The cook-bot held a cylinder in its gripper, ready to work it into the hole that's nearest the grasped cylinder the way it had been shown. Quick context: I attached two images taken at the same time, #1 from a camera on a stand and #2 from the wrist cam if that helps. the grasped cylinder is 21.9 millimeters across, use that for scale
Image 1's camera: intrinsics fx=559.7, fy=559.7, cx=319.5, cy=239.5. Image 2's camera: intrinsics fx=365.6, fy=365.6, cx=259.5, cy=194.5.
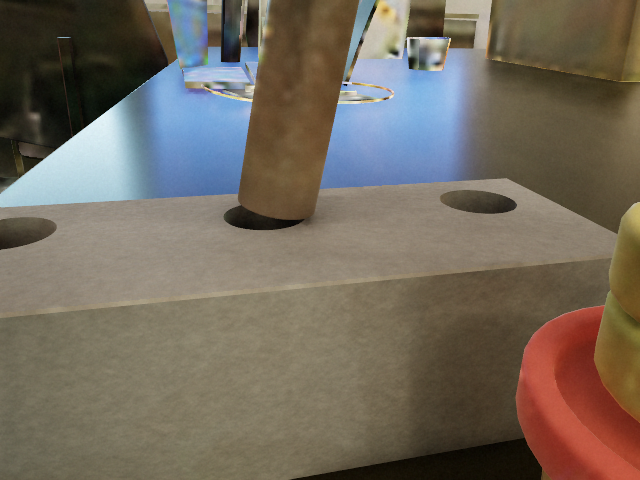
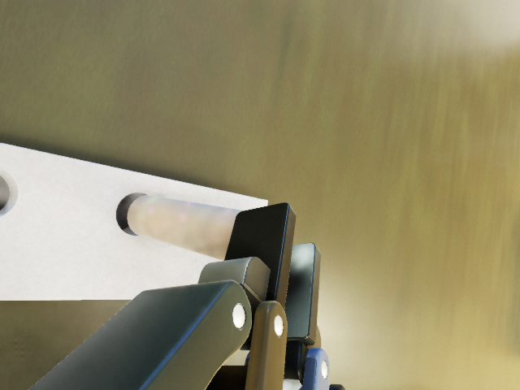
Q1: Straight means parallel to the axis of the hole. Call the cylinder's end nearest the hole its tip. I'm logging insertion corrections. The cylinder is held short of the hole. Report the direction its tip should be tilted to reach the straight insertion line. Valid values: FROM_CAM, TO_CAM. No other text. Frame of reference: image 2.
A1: FROM_CAM

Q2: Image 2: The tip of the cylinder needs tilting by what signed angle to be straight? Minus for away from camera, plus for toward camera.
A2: -10°

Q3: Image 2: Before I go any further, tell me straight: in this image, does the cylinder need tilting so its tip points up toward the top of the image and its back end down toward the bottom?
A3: No

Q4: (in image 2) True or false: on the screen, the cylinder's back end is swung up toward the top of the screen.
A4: False

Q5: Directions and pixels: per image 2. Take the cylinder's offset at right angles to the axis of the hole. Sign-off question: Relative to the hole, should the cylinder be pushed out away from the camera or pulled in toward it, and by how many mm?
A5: In toward the camera, 3 mm

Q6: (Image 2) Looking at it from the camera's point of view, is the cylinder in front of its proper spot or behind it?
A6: behind

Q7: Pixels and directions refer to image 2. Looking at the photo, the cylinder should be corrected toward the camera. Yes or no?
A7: Yes
